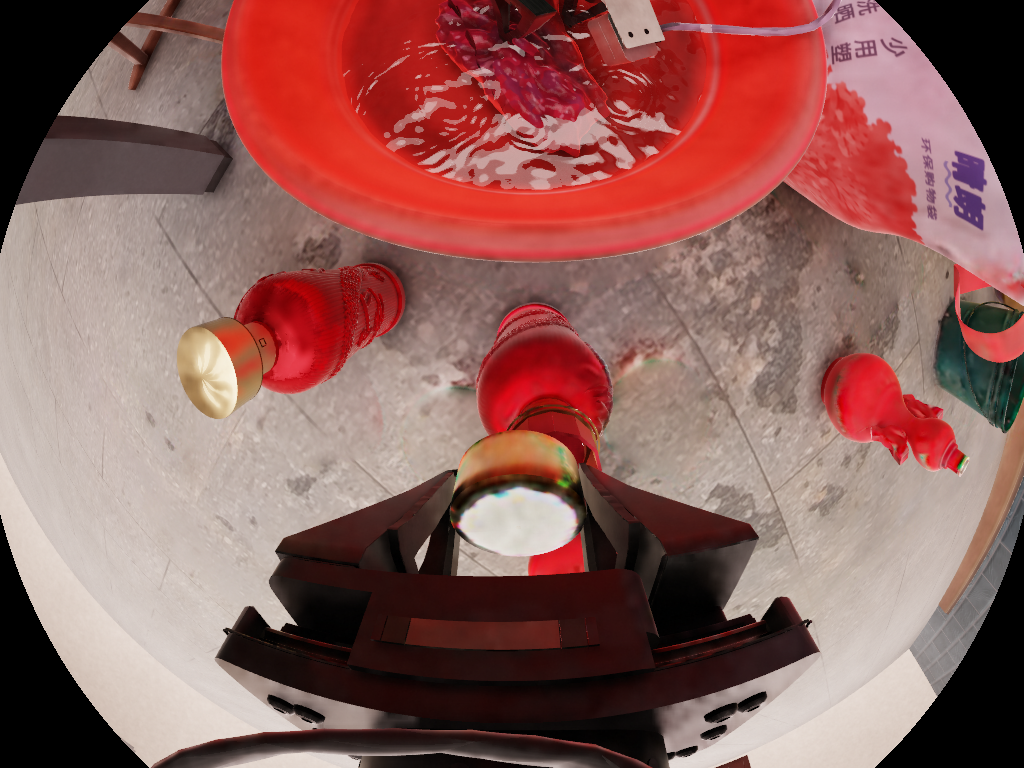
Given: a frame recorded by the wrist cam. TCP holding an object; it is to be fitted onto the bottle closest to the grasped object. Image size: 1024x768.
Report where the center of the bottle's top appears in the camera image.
(554, 473)
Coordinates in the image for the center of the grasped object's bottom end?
(518, 475)
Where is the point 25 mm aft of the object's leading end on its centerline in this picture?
(518, 528)
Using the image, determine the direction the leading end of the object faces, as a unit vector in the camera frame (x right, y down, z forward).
[0.00, -0.52, 0.85]
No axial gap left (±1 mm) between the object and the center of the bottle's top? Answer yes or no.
No
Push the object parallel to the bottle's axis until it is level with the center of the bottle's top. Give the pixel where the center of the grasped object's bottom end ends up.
(518, 460)
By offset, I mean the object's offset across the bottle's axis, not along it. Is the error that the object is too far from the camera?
No
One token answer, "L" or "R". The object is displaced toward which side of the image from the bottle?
L
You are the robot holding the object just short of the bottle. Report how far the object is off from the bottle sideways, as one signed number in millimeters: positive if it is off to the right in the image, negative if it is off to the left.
-14.3 mm
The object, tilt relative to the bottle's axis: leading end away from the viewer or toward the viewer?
Toward
